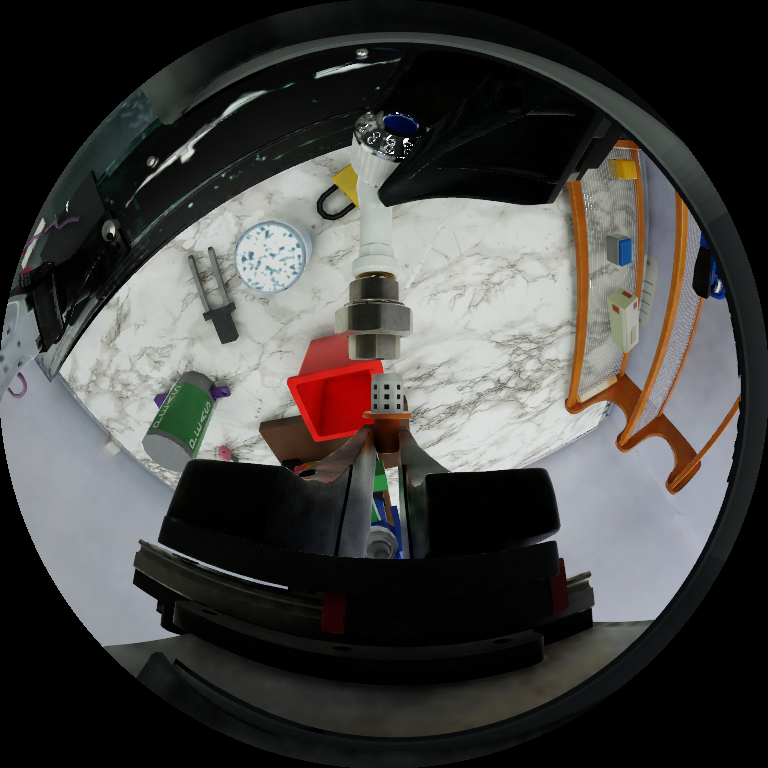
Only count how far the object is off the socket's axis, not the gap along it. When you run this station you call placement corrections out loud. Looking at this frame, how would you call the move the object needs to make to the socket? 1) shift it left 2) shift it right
1

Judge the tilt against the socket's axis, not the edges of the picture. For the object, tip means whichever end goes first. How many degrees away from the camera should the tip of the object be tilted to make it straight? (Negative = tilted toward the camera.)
-6.8°

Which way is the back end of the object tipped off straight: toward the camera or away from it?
The back end is tipped toward the camera.
